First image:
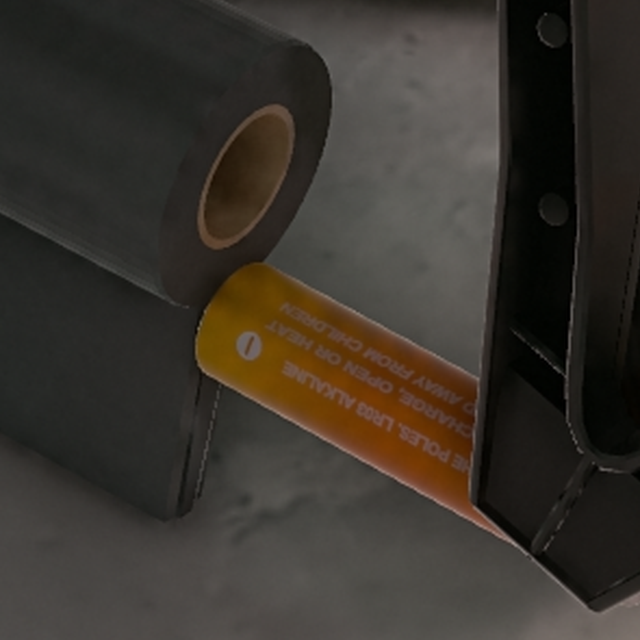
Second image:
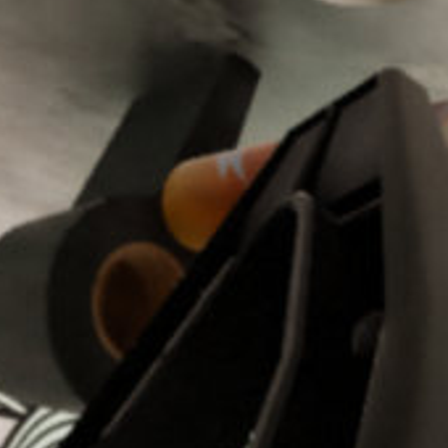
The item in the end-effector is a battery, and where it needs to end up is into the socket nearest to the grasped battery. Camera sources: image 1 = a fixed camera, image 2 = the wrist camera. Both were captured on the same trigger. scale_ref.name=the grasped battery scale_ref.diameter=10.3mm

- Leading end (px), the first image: [229, 314]
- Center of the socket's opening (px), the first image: [246, 177]
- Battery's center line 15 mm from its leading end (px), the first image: [374, 394]
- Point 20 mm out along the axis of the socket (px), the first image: [449, 281]
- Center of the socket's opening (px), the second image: [143, 303]
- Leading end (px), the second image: [196, 205]
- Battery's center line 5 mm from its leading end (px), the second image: [218, 201]
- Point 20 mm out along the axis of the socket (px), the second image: [235, 299]
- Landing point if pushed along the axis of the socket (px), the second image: [192, 206]
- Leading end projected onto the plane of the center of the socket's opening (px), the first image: [219, 309]

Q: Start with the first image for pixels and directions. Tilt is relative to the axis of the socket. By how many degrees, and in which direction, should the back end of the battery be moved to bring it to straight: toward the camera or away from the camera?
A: 2°, away from the camera

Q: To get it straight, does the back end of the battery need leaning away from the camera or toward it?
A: Away from the camera

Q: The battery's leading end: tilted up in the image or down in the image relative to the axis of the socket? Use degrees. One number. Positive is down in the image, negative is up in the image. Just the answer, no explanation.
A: -1

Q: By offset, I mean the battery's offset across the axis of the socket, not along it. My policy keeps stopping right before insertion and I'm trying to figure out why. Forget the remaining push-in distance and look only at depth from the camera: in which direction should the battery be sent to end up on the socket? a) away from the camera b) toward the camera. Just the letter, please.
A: b

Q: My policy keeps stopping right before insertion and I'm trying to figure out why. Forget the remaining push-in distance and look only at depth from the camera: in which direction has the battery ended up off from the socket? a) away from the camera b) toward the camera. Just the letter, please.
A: a

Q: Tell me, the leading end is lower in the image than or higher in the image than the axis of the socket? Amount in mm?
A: 10.6 mm lower

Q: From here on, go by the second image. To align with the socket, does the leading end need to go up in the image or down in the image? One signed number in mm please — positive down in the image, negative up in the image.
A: 9.6

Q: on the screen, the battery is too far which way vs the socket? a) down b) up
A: b
